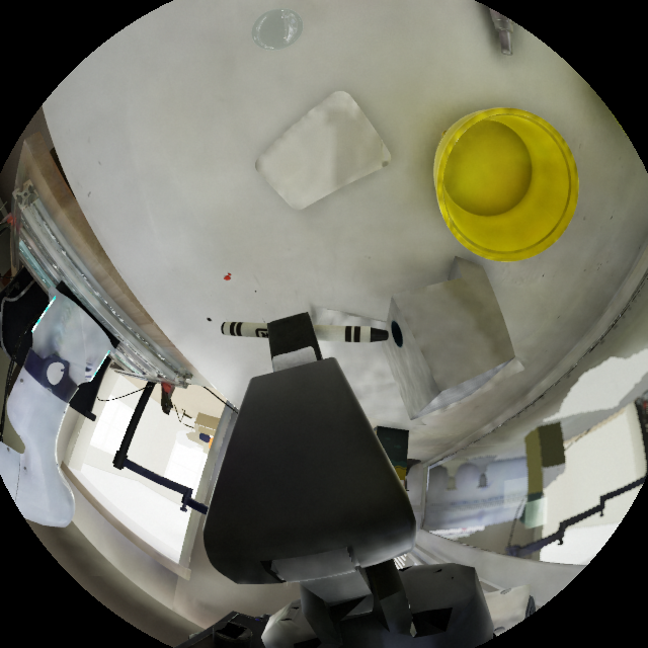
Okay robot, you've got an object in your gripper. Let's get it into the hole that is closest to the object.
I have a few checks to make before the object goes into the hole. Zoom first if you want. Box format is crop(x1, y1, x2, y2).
crop(330, 280, 440, 390)
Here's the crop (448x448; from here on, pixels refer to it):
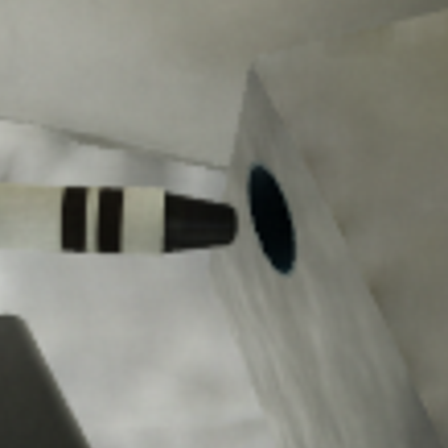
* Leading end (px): [236, 225]
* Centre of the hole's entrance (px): [270, 219]
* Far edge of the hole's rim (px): [253, 224]
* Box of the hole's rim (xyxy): [248, 166, 294, 273]
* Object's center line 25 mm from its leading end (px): [26, 217]
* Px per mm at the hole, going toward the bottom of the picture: 8.9
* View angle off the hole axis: 70 degrees
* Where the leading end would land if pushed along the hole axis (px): [255, 219]
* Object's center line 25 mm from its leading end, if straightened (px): [33, 283]
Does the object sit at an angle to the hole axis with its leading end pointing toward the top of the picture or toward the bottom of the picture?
Down
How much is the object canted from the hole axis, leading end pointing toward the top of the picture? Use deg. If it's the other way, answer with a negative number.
-18
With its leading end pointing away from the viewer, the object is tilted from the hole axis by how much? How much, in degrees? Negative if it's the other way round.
-13
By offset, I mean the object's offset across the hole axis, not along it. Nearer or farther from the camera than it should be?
farther
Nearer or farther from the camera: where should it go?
nearer
